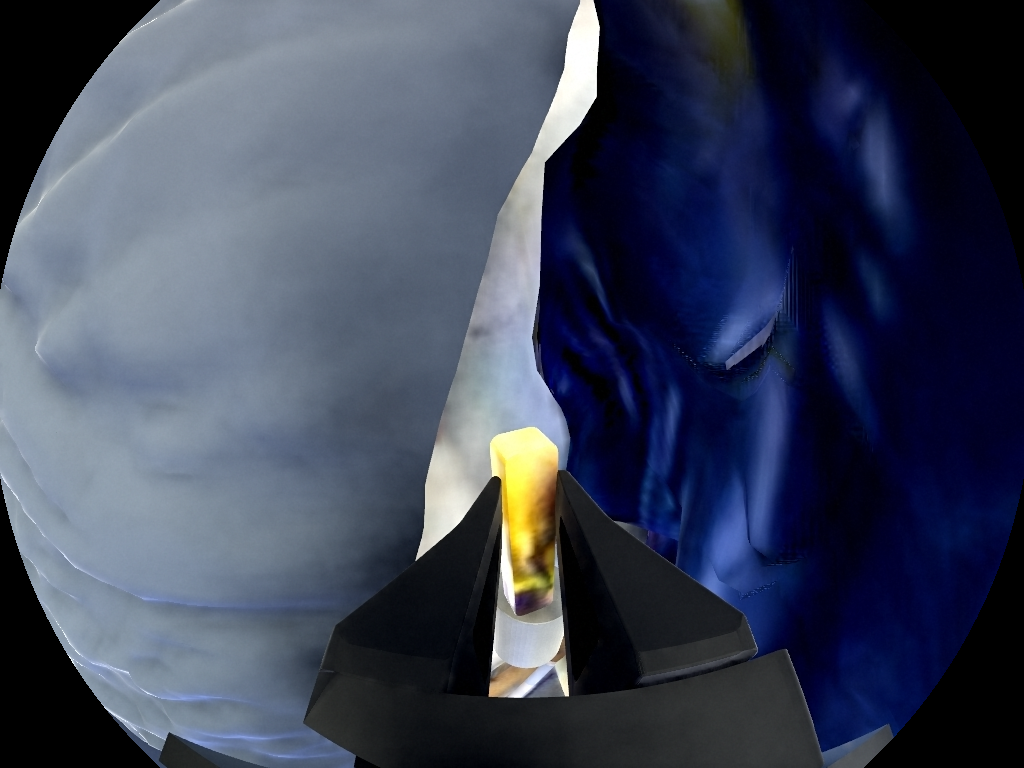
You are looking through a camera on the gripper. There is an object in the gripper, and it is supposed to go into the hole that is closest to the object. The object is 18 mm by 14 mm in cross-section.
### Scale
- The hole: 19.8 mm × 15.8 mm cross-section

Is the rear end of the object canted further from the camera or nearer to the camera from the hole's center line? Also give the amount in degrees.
1.0° nearer
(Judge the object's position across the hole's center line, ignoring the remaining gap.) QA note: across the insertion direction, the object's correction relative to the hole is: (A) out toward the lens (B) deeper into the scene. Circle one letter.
B
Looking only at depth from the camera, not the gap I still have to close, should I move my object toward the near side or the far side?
Toward the far side.
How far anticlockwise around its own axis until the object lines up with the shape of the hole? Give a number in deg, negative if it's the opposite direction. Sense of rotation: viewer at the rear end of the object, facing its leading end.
-13.0
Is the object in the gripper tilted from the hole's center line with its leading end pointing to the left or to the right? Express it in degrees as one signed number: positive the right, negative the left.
5.1
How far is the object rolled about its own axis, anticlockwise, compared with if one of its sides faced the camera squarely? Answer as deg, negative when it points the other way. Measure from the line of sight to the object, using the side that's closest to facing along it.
23.1
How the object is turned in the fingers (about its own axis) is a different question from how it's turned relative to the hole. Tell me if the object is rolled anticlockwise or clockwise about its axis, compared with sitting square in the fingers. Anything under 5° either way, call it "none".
Anticlockwise
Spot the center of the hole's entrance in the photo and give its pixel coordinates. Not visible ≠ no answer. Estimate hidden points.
[534, 590]
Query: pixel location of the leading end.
[528, 601]
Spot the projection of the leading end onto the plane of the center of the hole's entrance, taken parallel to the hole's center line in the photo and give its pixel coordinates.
[527, 606]
